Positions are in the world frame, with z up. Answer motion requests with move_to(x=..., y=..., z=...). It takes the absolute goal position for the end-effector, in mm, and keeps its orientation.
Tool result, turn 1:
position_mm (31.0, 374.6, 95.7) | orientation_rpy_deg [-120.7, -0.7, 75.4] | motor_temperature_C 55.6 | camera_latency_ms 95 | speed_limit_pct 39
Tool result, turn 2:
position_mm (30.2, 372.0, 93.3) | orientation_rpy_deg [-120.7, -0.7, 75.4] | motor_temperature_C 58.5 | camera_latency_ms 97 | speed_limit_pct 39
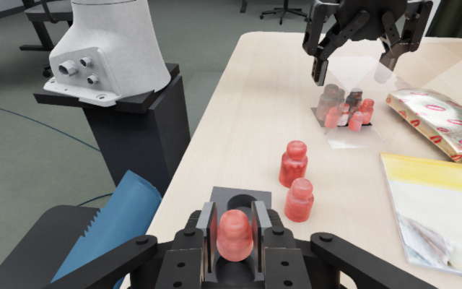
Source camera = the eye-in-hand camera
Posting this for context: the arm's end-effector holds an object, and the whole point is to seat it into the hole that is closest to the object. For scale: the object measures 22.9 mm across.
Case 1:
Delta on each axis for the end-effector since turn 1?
(-0.8, -2.6, -2.4)
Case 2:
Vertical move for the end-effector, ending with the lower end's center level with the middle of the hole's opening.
move_to(x=30.2, y=372.0, z=65.9)
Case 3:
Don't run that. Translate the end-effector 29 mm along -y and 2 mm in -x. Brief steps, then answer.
Now at (30.2, 372.0, 93.3)
Move by (-2.0, -29.0, 0.0)
x: 30.2 - 2.0 = 28.2
y: 372.0 - 29.0 = 343.0
z: 93.3 + 0.0 = 93.3
So: move_to(x=28.2, y=343.0, z=93.3)
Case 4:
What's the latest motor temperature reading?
58.5 C
